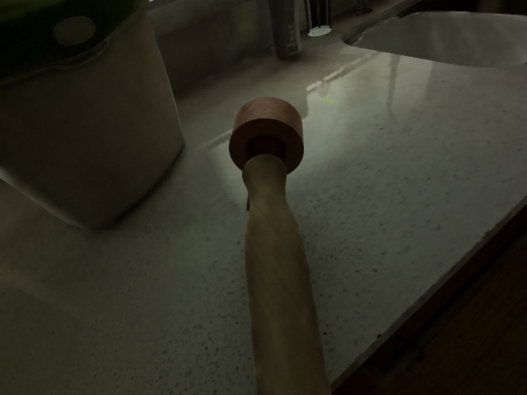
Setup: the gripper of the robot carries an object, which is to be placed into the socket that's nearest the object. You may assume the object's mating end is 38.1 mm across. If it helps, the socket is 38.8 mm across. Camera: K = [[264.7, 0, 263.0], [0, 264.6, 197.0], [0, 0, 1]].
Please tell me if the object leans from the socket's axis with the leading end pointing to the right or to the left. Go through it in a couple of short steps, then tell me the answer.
Leading end at (264, 169)
50 mm back along its center line: (269, 213)
If it were straight, that would be at (259, 214)
The difference has a component of 10.1 px to the right
At about 1.37 px/mm, that's 10.1 / 1.37 = 7.4 mm
Its rear end leans asin(7.4 / 50) = 9° that way, so its leading end points to the left
Final answer: left
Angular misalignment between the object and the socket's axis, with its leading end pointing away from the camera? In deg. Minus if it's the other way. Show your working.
Leading end at (264, 169)
50 mm back along its center line: (269, 213)
If it were straight, that would be at (259, 214)
The difference has a component of 2.0 px nearer to the camera
At about 0.86 px/mm, that's 2.0 / 0.86 = 2.3 mm
Its rear end leans asin(2.3 / 50) = 3° that way, so its leading end points further from the camera
Final answer: 3
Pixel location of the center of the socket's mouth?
(265, 152)
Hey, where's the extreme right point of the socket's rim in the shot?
(287, 154)
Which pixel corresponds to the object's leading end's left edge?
(243, 169)
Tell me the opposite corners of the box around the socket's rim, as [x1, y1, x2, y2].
[244, 134, 287, 168]
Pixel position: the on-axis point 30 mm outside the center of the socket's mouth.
(263, 174)
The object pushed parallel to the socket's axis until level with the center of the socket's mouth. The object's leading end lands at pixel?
(265, 154)
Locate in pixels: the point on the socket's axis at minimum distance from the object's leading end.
(264, 167)
